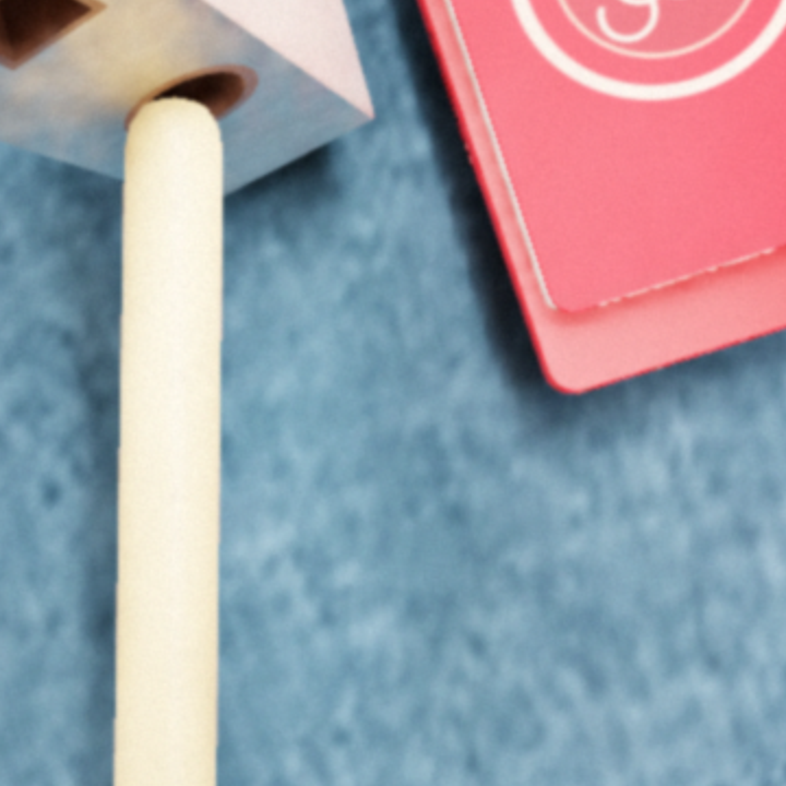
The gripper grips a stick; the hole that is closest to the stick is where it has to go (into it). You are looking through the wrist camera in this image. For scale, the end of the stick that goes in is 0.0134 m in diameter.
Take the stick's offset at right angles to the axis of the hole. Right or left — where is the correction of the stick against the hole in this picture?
Right
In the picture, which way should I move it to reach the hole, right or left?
right
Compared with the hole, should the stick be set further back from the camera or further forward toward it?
Further back
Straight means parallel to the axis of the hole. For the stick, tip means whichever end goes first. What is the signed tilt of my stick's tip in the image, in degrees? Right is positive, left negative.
18.0°
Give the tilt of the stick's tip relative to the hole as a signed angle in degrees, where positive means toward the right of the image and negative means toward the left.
+18.0°
